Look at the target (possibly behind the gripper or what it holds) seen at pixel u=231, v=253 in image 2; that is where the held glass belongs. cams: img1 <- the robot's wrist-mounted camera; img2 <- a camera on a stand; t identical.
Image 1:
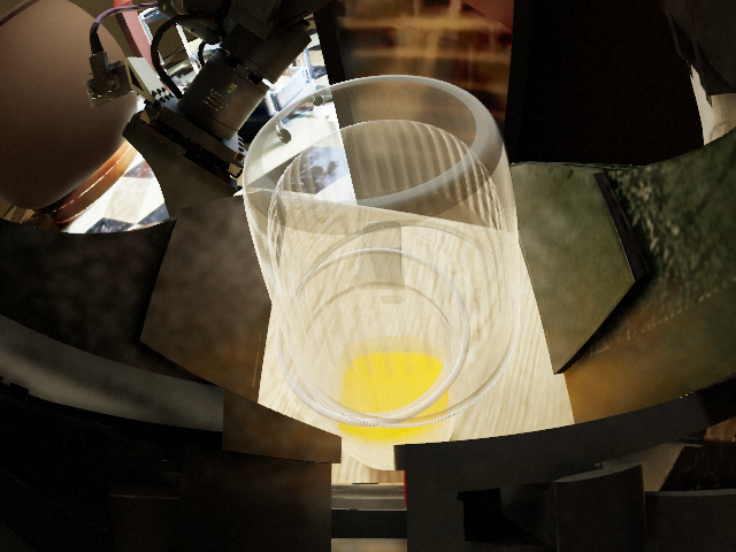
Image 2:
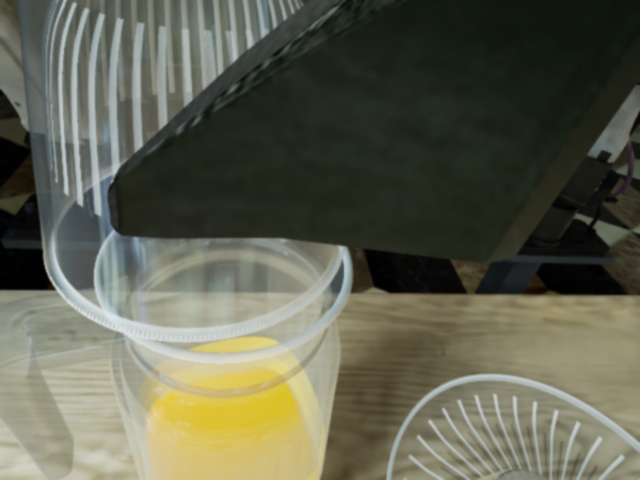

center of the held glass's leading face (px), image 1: (401, 310)
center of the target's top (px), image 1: (369, 326)
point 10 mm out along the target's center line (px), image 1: (365, 313)
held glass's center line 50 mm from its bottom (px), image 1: (383, 217)
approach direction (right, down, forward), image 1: [0.14, 0.55, 0.82]
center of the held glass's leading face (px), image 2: (207, 224)
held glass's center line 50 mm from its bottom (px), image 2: (197, 63)
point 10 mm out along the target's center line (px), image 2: (232, 227)
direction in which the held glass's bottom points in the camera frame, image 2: [-0.13, 0.74, 0.66]
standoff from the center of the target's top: 2.5 mm
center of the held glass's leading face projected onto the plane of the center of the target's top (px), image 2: (207, 231)
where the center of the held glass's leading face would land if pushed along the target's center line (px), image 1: (401, 313)
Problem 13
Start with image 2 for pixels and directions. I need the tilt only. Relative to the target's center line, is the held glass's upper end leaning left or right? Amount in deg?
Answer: left, 1°
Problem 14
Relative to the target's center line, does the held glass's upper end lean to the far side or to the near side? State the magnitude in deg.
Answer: near side, 2°
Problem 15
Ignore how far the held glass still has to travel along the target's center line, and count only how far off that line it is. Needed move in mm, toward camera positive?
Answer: 10.8 mm
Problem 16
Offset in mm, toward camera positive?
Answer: -10.8 mm
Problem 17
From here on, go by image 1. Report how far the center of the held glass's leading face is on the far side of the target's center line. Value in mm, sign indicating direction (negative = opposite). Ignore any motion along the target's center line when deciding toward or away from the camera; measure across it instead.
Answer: 2.3
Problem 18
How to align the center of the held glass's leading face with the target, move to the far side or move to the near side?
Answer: near side
